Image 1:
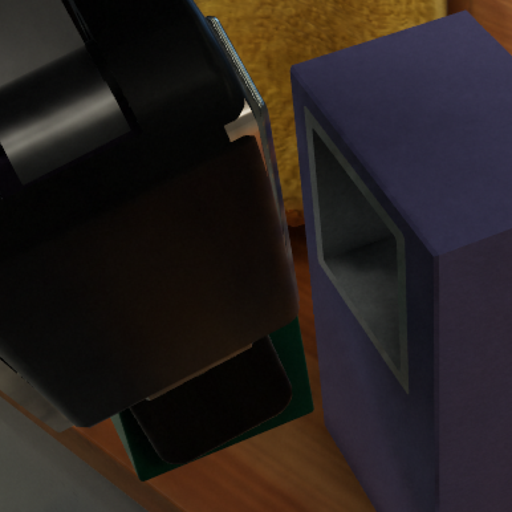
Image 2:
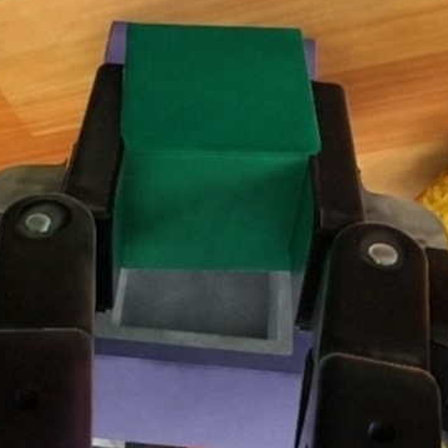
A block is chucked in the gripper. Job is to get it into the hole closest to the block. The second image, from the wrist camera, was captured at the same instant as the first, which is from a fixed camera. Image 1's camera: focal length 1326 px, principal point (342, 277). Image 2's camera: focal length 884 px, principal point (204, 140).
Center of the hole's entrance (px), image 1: (356, 250)
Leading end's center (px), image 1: (267, 291)
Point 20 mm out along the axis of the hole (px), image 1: (241, 292)
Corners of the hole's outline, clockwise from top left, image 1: (311, 126), (396, 238), (400, 374), (323, 260)
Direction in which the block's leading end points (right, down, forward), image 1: [0.90, -0.35, 0.26]
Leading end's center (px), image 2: (206, 204)
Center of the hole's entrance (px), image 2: (200, 264)
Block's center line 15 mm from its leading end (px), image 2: (211, 146)
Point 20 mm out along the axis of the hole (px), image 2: (206, 196)
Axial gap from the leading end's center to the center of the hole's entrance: 15.7 mm
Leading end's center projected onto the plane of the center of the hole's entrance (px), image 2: (201, 256)
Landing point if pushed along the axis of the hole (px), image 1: (356, 258)
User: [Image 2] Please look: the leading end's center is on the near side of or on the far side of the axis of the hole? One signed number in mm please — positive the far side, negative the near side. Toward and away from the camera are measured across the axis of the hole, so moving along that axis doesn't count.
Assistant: 1.8
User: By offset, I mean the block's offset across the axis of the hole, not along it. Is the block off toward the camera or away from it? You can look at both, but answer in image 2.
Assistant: away
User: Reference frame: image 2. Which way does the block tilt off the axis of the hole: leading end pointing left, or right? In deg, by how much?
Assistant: 0 degrees
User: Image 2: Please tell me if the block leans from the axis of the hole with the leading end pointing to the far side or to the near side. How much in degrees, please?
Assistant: Near side, 1 degree
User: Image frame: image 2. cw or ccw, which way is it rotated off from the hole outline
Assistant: ccw
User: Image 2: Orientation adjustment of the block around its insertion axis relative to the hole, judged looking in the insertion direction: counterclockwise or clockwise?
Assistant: clockwise
